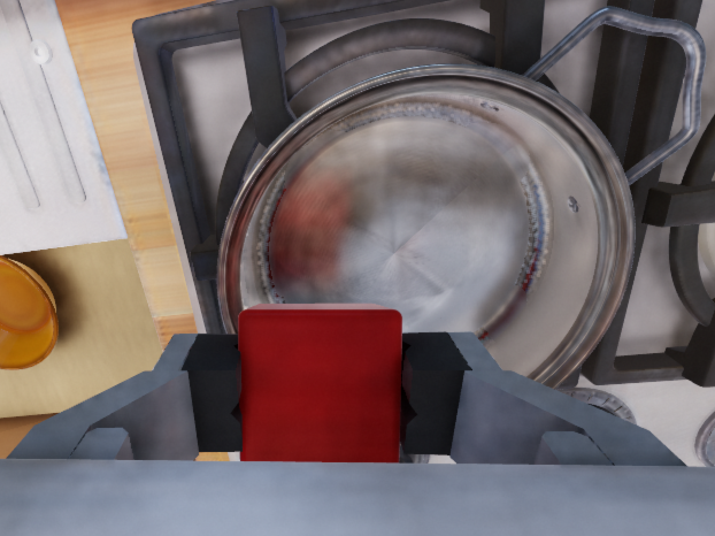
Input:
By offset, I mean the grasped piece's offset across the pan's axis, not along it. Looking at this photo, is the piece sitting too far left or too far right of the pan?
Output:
It's sitting too far left.
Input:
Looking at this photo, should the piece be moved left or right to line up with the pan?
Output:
It should be moved right.
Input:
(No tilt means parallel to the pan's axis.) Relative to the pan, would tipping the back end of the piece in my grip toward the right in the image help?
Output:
No
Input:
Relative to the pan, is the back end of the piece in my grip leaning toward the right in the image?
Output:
Yes
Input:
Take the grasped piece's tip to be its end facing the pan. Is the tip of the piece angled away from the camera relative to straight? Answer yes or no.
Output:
yes
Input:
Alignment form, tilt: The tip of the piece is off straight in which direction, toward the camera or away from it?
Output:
The tip is off straight by 22.1° away from the camera.
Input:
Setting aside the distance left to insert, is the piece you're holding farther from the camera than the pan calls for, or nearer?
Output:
Farther
